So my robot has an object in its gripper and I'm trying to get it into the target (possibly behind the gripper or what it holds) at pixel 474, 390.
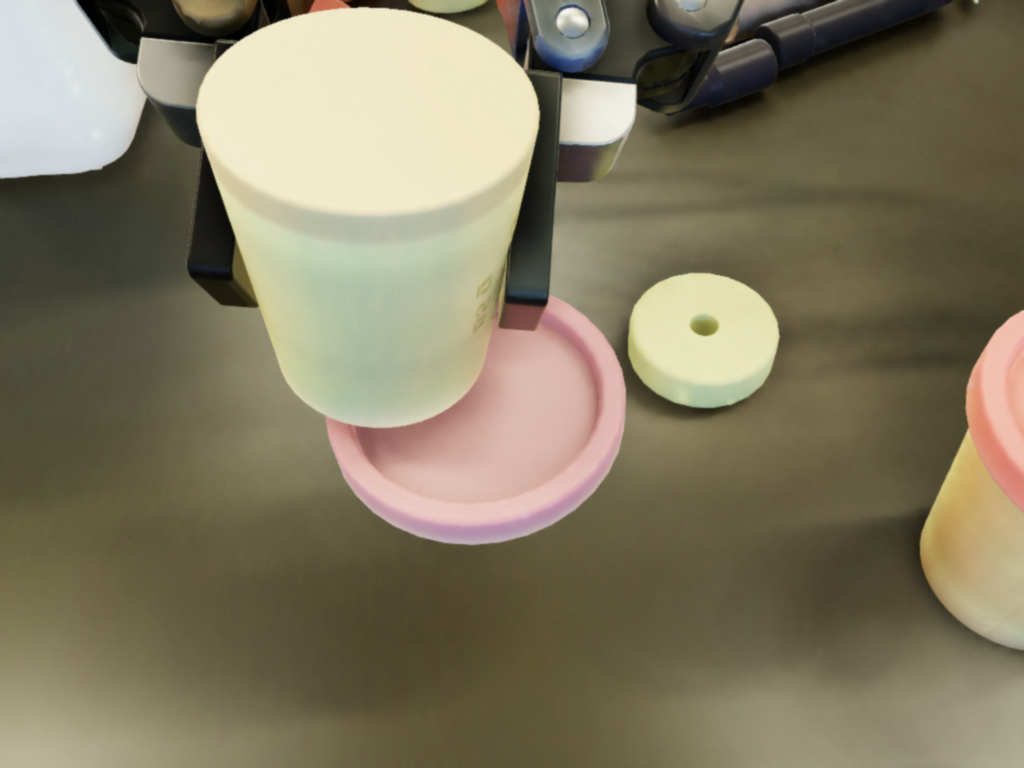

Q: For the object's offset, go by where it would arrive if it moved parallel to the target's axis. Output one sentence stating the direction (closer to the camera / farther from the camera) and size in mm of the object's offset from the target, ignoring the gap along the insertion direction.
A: The object is 11.2 mm farther from the camera.
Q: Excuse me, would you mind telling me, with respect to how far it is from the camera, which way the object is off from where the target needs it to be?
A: Too far from the camera
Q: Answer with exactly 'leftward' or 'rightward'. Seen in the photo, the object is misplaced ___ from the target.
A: leftward
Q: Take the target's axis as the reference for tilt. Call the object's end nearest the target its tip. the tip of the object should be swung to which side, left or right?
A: right
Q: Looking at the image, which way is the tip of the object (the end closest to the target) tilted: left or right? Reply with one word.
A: left
